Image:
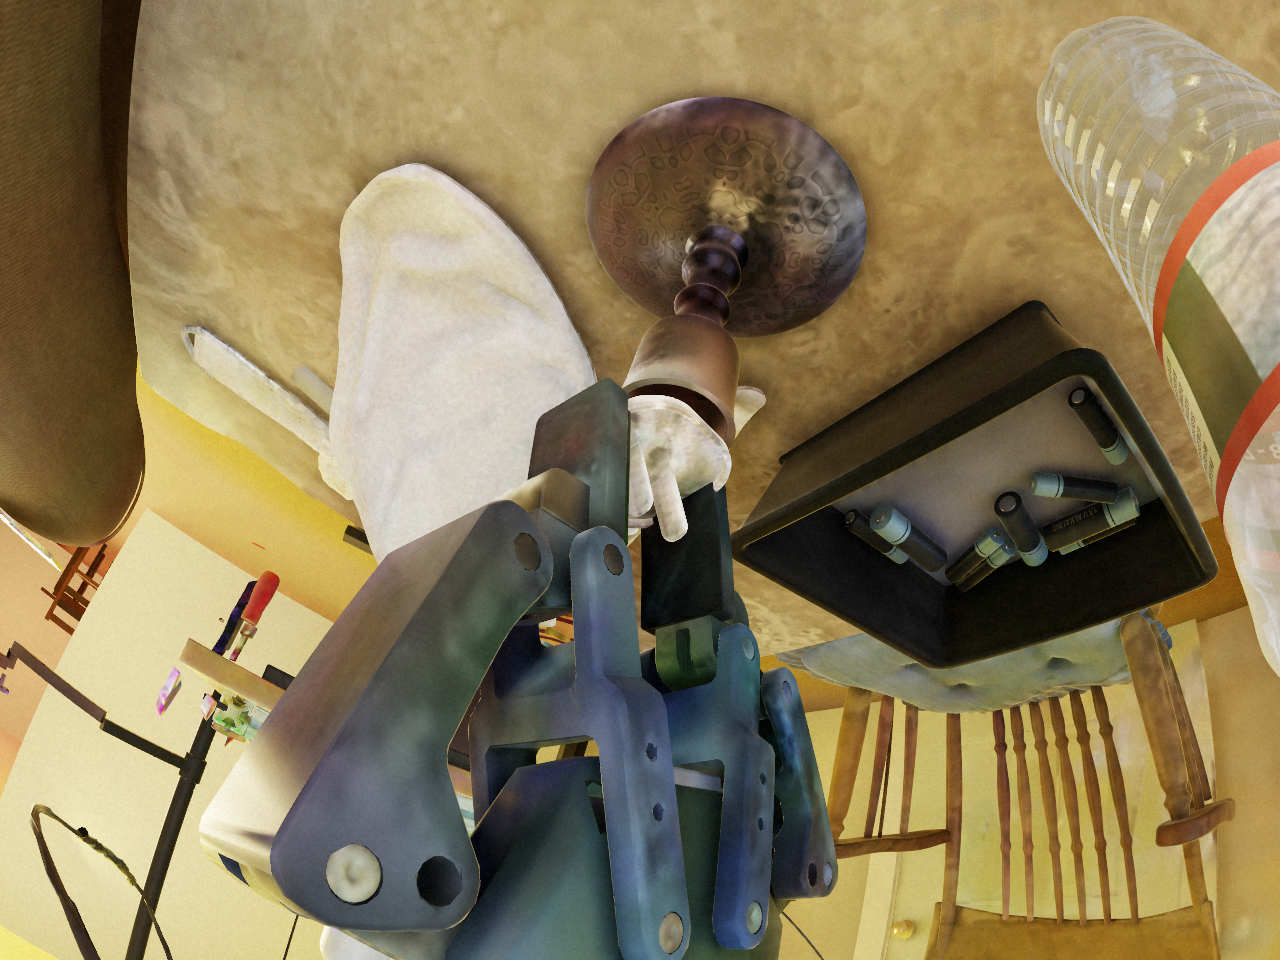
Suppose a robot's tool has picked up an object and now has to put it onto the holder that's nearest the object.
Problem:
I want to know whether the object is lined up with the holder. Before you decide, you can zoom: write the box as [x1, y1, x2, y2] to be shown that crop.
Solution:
[540, 350, 800, 610]
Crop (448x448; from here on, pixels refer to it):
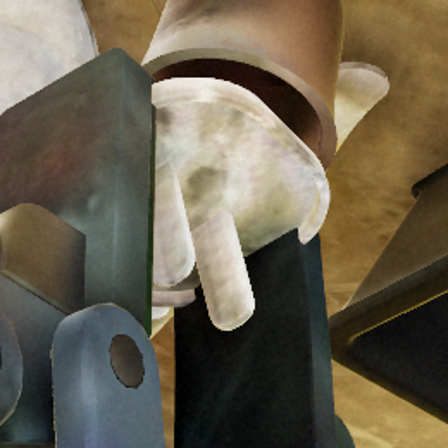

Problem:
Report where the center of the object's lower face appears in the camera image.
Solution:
(180, 193)

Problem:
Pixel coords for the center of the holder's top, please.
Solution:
(227, 128)

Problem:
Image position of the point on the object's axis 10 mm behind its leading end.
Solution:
(193, 248)

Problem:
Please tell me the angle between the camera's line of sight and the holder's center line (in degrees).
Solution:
49

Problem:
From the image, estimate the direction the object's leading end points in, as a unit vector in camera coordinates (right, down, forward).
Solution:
[-0.16, -0.72, 0.67]

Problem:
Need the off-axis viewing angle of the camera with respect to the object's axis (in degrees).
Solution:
46

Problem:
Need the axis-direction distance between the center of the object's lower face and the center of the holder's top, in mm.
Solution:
8.7

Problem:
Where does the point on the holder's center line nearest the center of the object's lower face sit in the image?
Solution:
(213, 177)

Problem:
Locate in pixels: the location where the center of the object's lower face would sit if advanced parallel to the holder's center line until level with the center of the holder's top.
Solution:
(194, 144)

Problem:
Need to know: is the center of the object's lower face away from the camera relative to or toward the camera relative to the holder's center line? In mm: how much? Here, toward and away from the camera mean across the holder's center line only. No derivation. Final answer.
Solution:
5.1 mm away

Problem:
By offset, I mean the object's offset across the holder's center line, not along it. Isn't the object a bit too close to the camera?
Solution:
No

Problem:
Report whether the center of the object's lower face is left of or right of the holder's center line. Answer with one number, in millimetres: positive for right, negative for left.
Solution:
-3.6

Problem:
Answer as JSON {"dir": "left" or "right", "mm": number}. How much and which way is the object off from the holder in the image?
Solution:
{"dir": "left", "mm": 3.6}

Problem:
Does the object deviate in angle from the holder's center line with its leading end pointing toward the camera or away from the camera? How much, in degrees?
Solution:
11 degrees away

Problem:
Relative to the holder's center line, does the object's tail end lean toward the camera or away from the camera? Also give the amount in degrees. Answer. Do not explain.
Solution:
11 degrees toward

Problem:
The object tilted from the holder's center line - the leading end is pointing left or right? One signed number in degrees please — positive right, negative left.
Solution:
-21

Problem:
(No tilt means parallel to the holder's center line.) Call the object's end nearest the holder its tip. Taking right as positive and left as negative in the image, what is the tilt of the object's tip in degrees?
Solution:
-21°
